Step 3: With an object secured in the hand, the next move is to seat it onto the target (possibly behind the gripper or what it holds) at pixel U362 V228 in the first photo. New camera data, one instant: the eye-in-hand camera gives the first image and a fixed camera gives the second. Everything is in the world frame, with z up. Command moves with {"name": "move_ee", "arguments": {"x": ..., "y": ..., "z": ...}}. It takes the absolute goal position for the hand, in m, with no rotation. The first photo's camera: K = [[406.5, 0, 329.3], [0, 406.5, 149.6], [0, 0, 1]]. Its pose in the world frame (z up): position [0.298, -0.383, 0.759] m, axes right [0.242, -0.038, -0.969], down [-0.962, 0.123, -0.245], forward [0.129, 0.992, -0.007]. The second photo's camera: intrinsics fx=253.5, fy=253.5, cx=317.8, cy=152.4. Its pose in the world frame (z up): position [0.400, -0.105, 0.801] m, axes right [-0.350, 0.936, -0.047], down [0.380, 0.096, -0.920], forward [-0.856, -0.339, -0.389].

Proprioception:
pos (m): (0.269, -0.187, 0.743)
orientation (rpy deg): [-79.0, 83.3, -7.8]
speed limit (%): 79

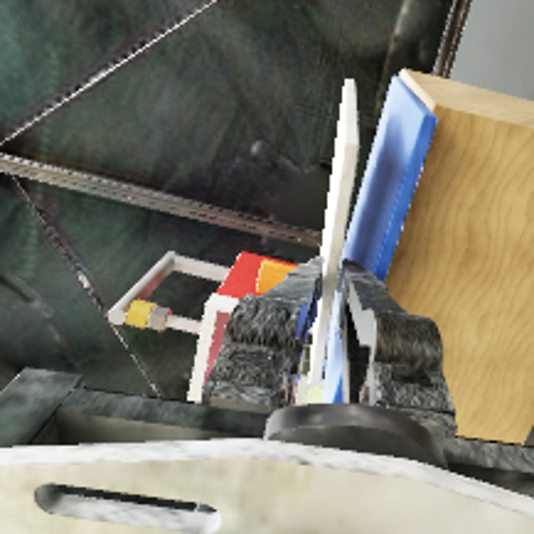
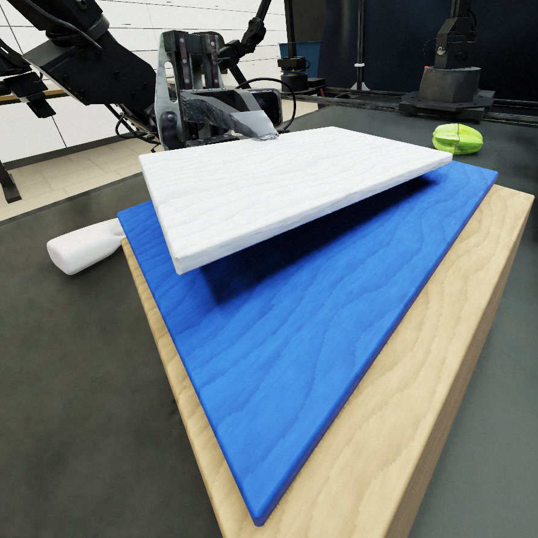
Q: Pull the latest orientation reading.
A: [-79.0, 83.3, -7.8]
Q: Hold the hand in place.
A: {"name": "move_ee", "arguments": {"x": 0.269, "y": -0.187, "z": 0.743}}
